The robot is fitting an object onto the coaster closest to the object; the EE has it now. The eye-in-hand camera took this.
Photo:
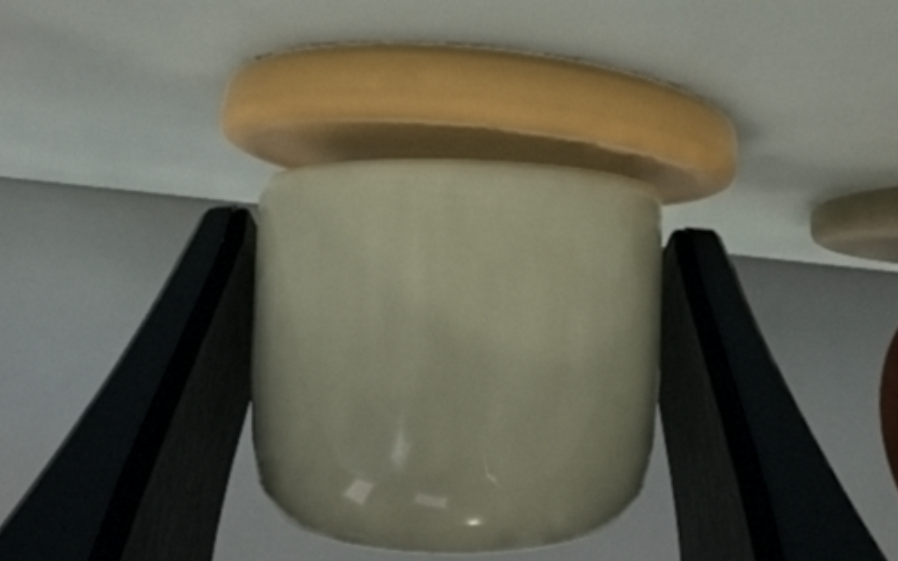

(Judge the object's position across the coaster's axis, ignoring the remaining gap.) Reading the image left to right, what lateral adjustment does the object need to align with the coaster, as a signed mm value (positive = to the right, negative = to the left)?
+2 mm
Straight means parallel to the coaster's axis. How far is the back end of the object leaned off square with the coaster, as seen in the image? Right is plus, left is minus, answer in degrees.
4°
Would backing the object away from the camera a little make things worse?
No
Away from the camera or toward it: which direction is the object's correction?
Away from the camera.
